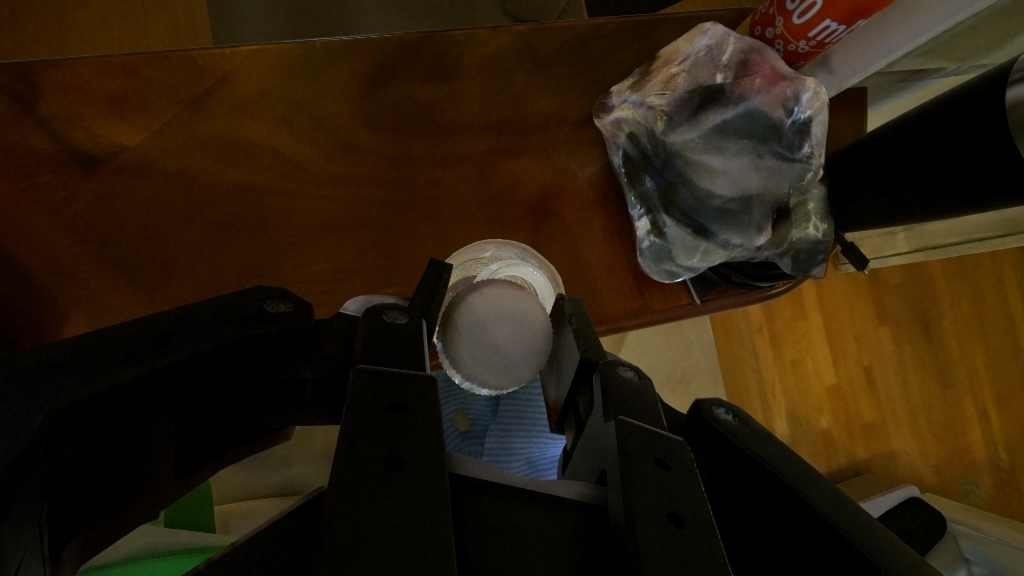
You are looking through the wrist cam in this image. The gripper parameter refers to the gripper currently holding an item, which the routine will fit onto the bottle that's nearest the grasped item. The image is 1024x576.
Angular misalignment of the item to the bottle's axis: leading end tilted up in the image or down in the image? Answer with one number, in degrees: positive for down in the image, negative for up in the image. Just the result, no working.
11
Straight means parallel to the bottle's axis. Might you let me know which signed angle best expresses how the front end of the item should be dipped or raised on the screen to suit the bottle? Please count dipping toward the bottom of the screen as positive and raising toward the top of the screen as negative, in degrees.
-11°
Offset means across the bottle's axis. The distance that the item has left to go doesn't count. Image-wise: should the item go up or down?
Up
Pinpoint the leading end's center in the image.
(489, 341)
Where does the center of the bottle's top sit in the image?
(519, 300)
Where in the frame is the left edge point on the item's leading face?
(435, 341)
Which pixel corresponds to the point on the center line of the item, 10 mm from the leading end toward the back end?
(495, 335)
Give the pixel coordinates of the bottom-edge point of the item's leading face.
(491, 396)
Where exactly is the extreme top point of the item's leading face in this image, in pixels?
(488, 290)
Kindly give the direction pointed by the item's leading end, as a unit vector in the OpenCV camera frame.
[-0.19, 0.28, 0.94]
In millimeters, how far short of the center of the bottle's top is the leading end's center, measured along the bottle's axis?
Unclear from nearly end-on: probably 9 to 24 mm. A look from the side would help.
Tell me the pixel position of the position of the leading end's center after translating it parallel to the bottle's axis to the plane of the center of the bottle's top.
(483, 340)
